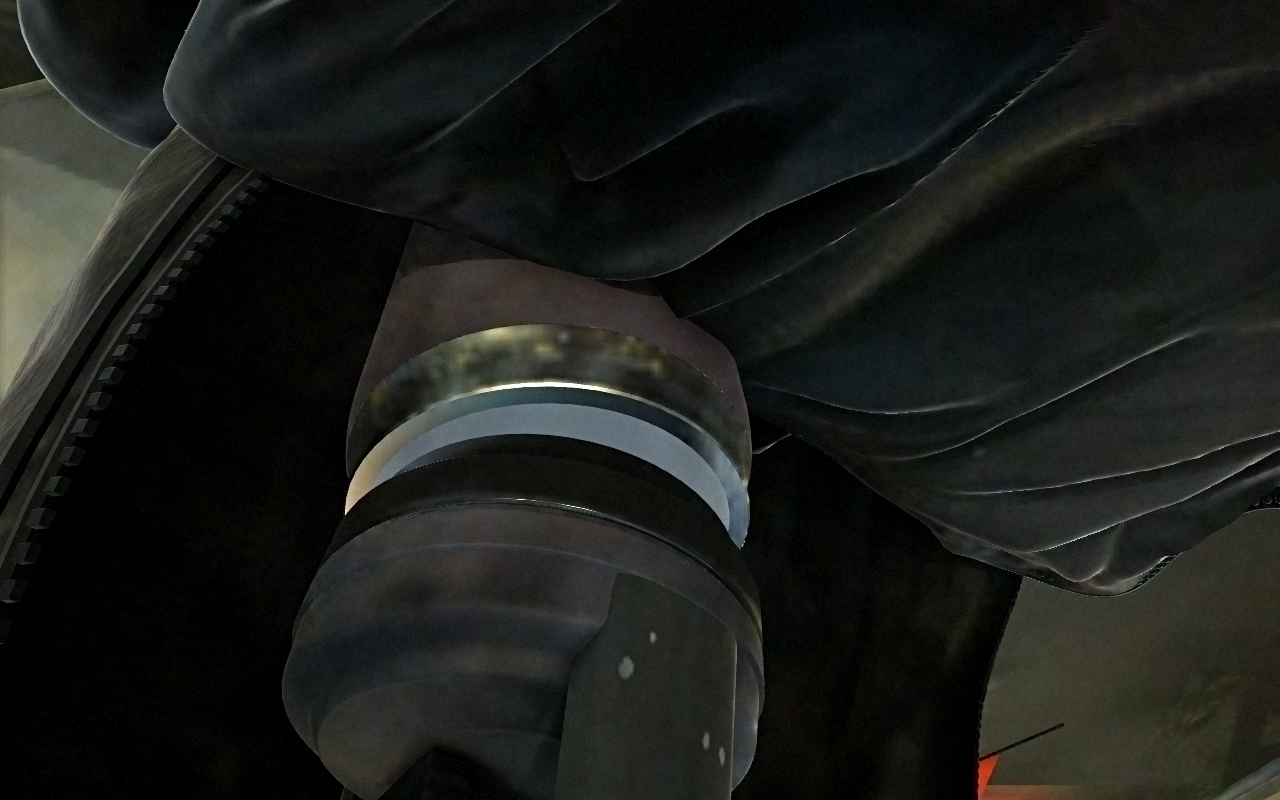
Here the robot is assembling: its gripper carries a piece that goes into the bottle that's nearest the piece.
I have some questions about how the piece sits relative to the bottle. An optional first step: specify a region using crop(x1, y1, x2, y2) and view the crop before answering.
crop(230, 180, 850, 800)
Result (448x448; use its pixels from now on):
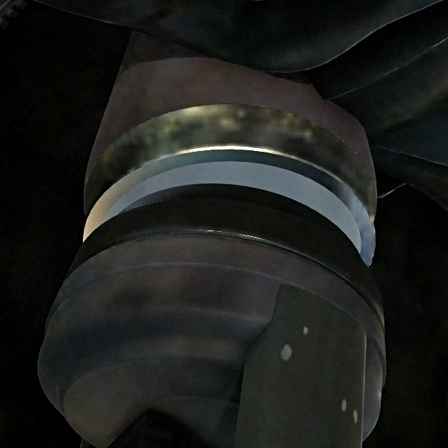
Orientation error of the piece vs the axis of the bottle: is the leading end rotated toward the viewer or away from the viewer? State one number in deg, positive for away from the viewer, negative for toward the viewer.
1
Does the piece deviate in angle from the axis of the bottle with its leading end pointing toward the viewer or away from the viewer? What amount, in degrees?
1 deg away
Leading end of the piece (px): (233, 280)
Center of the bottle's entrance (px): (232, 256)
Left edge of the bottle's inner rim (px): (98, 255)
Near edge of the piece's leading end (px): (236, 184)
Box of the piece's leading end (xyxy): [100, 183, 365, 349]
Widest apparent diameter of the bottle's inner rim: 262 px
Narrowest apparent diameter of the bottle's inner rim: 165 px
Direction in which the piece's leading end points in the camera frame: [0.07, -0.65, 0.76]
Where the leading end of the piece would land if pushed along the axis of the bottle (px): (233, 258)
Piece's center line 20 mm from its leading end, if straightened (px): (231, 350)
